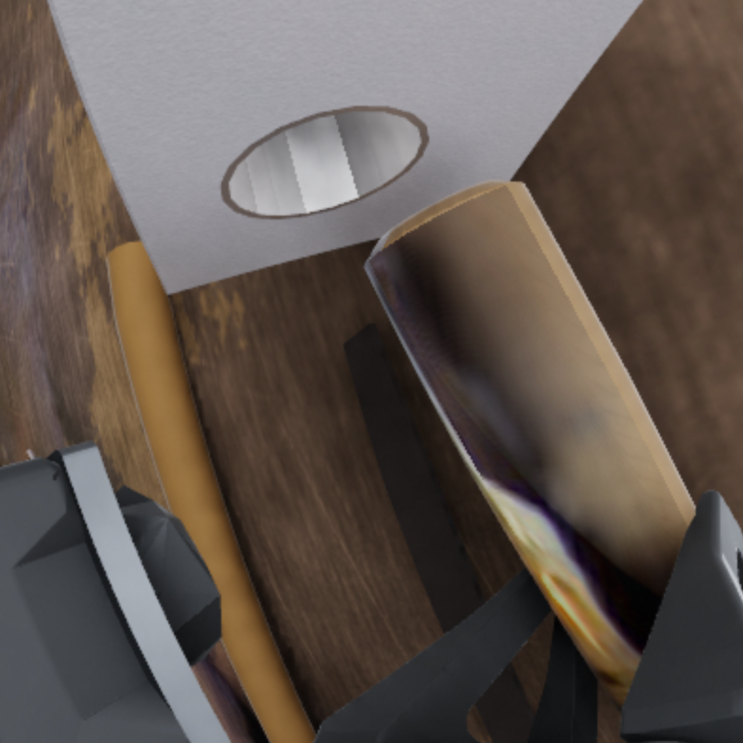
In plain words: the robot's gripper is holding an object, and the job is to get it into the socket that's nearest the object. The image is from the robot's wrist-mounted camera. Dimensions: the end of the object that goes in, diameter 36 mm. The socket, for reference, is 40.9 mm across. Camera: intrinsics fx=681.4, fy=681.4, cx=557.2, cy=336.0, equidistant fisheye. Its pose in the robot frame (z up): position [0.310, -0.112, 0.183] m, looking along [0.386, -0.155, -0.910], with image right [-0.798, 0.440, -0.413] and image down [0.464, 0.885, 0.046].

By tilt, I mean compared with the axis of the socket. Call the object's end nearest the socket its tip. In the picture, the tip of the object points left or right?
left

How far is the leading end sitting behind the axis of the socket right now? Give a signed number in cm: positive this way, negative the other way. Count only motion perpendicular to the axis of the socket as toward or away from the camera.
-0.3

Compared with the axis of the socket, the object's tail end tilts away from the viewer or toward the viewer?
Away

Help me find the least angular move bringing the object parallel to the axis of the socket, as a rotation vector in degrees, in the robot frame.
[15, -2, -1]

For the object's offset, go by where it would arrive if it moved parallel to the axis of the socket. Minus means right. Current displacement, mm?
-18 mm

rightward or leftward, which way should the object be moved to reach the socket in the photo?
leftward

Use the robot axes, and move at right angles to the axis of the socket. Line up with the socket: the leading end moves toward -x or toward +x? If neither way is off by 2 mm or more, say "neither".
+x

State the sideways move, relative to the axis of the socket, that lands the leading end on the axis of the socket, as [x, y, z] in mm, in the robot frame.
[17.0, -1.8, 7.6]

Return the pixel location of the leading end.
(437, 212)

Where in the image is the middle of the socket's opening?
(326, 168)

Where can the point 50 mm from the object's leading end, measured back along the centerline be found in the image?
(556, 436)

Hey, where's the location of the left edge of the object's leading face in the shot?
(367, 248)

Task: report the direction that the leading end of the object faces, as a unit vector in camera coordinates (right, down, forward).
[-0.46, -0.88, -0.11]

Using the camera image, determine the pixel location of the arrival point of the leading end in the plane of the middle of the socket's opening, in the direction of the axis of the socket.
(409, 132)

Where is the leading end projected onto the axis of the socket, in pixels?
(349, 247)
